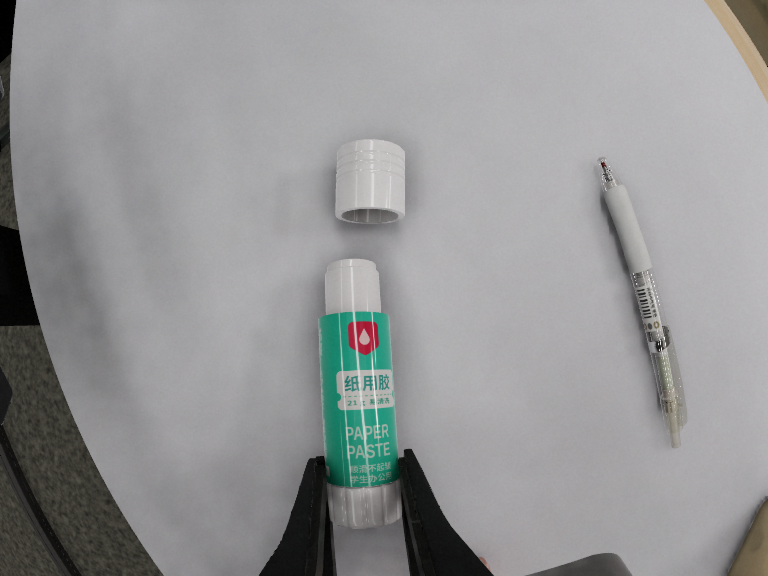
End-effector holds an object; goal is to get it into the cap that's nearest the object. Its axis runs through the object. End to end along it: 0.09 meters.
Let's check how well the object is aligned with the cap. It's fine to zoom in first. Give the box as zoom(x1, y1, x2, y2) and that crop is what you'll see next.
zoom(190, 150, 540, 500)
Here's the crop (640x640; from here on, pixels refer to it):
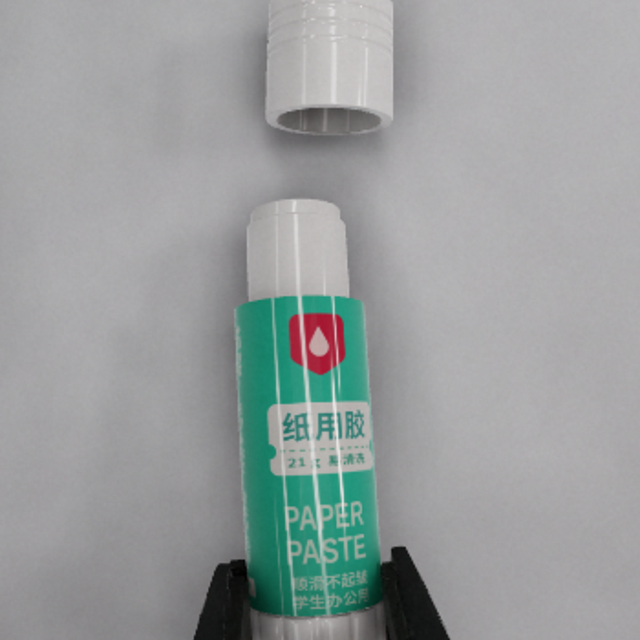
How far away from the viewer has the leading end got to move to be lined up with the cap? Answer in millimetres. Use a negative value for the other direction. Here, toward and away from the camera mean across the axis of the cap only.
-3.0
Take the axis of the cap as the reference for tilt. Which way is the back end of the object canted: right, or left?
It's canted right.
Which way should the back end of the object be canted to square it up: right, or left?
It should be canted left.
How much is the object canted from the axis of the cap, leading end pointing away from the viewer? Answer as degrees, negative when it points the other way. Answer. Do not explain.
+11
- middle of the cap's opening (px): [329, 121]
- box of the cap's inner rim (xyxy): [276, 107, 381, 133]
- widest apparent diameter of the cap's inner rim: 106 px
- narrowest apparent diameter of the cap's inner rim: 26 px
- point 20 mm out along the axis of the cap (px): [327, 221]
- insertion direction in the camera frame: [0.01, -1.00, 0.06]
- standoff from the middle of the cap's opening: 18.1 mm
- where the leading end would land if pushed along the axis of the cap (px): [297, 124]
